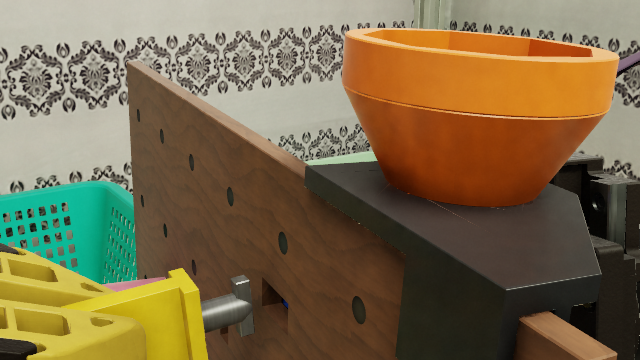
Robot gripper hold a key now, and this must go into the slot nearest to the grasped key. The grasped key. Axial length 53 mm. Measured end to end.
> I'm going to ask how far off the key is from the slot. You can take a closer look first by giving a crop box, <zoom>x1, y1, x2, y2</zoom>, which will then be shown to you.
<zoom>70, 110, 320, 360</zoom>
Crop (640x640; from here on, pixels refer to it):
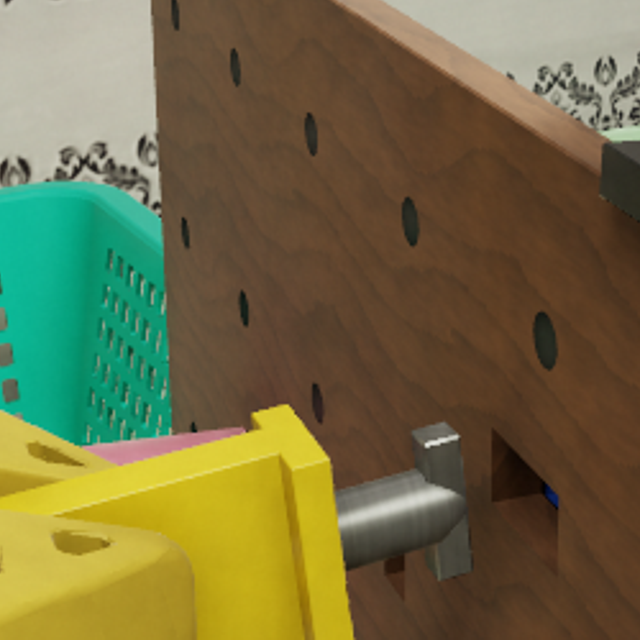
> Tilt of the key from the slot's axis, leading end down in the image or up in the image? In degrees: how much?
up, 5°
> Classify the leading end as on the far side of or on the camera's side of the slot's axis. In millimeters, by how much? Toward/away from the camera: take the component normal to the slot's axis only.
camera's side, 1.6 mm
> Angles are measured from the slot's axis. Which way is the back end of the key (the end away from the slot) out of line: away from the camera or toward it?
Away from the camera
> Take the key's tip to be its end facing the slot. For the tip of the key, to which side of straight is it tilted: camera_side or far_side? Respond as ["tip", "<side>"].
["tip", "camera_side"]
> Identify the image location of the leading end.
(460, 496)
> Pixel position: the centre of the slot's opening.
(524, 499)
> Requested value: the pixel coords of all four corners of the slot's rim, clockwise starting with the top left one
(492, 428), (559, 497), (557, 575), (492, 501)
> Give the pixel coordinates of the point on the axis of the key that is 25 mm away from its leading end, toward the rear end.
(223, 565)
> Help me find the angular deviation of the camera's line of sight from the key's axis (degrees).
74°
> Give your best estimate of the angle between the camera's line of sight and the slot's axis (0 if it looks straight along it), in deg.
69°
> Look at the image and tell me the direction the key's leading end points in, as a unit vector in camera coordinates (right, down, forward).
[0.89, -0.20, 0.40]
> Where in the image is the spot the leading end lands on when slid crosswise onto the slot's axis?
(458, 512)
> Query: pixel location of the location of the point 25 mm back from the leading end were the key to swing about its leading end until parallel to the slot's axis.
(221, 542)
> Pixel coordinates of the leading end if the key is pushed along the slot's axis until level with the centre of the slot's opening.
(526, 483)
